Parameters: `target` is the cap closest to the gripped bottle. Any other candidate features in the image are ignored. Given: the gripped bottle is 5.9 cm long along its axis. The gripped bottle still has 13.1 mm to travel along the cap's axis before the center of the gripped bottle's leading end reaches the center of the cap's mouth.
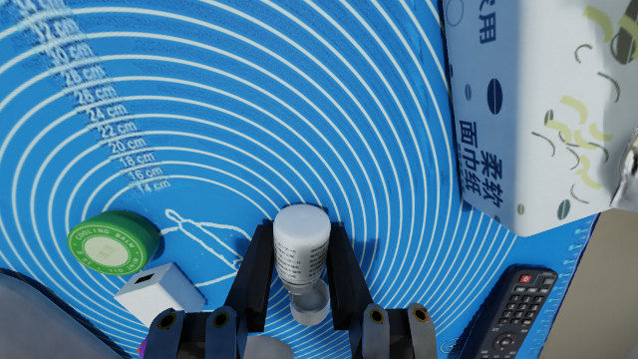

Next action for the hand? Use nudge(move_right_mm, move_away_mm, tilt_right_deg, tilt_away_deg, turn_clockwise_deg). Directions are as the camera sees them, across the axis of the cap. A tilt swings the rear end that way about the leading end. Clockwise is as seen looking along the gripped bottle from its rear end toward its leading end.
nudge(7.3, -2.7, -5, 5, 0)
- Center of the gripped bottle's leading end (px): [299, 279]
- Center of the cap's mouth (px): [309, 293]
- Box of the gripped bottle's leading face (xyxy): [282, 265, 315, 295]
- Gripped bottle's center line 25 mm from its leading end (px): [300, 256]
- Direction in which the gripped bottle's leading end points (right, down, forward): [-0.09, 0.88, 0.46]
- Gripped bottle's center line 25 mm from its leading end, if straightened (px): [297, 254]
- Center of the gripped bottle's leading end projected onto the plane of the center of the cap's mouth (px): [300, 291]
